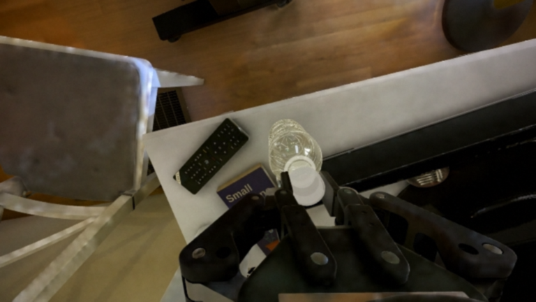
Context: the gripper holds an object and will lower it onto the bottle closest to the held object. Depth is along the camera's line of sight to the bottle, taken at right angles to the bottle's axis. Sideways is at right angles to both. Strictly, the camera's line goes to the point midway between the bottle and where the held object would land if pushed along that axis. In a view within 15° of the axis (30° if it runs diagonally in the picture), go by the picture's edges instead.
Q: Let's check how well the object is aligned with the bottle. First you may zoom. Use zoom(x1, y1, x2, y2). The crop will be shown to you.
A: zoom(250, 120, 350, 220)
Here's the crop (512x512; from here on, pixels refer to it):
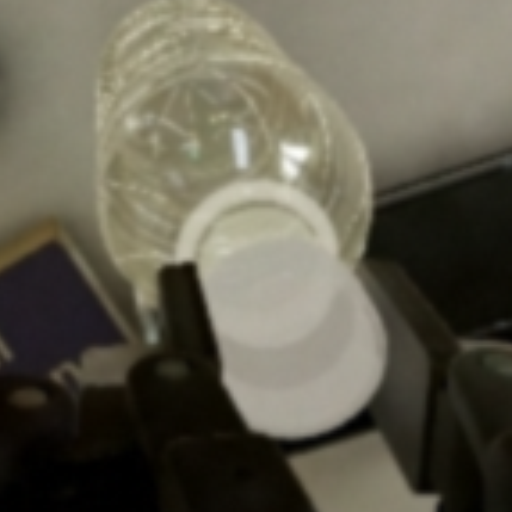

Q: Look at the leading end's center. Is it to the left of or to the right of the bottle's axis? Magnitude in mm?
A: 0 mm

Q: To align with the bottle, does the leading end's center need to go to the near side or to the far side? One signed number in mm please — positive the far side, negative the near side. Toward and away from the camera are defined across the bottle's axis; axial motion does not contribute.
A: +2

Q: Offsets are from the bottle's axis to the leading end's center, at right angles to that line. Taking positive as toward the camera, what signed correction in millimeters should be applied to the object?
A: -2 mm

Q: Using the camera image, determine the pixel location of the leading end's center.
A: (279, 320)

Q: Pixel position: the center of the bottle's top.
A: (269, 289)

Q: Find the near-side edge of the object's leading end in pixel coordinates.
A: (248, 244)

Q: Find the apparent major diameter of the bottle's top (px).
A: 133

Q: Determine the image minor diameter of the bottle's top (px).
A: 119

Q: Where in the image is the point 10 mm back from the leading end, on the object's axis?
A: (290, 348)

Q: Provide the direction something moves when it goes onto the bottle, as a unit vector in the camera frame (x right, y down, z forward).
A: [0.00, -0.29, 0.96]

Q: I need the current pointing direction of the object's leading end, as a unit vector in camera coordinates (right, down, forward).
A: [0.00, -0.28, 0.96]

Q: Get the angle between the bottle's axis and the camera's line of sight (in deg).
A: 26

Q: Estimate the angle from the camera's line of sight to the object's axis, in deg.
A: 28

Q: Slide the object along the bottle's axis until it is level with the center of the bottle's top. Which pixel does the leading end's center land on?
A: (262, 279)

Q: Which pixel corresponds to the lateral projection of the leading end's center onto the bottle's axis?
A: (285, 331)
